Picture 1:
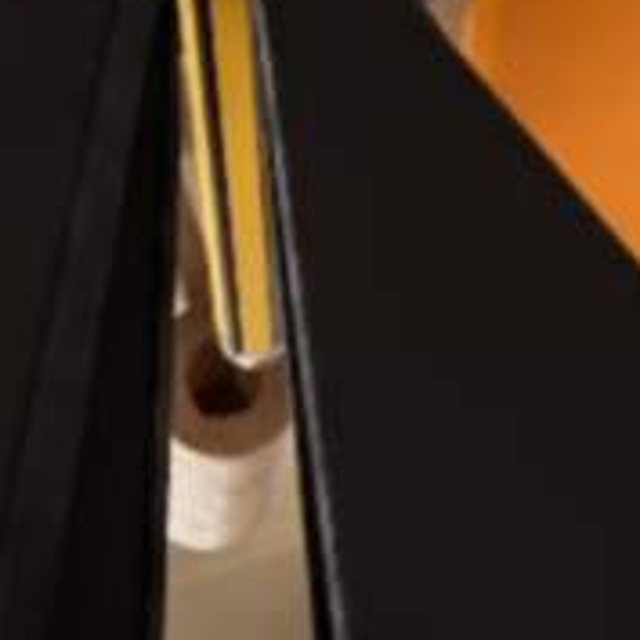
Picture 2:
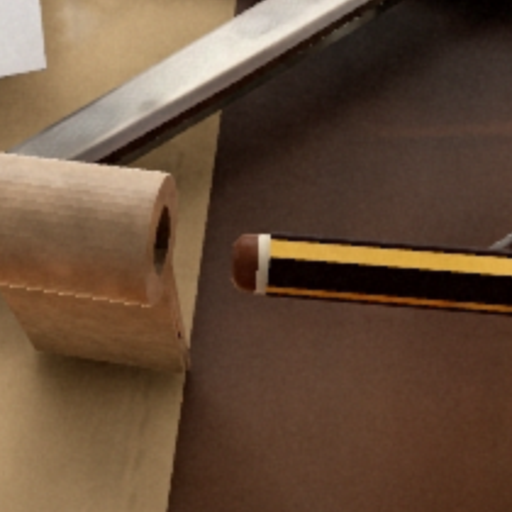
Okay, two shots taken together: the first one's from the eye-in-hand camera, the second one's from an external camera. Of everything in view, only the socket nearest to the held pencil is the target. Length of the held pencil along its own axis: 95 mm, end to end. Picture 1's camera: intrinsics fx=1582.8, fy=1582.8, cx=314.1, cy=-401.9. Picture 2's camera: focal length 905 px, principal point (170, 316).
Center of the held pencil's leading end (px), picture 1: (253, 340)
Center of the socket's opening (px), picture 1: (224, 375)
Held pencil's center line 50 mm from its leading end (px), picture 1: (226, 21)
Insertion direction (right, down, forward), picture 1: [-0.11, 0.75, 0.65]
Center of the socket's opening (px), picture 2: (162, 240)
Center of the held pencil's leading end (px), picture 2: (232, 261)
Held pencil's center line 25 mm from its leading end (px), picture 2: (458, 279)
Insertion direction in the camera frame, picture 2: [-0.97, -0.15, 0.19]
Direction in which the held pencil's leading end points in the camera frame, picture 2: [-0.99, -0.08, 0.07]
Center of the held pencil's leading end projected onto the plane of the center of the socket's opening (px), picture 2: (157, 251)
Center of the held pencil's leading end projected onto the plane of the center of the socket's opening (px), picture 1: (246, 379)

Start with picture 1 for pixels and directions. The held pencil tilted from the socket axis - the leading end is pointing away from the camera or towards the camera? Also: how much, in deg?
Towards, 1.3°

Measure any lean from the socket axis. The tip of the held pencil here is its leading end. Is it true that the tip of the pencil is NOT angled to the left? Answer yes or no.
yes

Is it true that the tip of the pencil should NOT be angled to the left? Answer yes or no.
no

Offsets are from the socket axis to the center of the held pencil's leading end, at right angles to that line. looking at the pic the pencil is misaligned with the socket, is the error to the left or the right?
to the right

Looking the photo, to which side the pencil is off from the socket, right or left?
Right

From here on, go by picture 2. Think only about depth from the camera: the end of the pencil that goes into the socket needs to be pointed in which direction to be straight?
Away from the camera
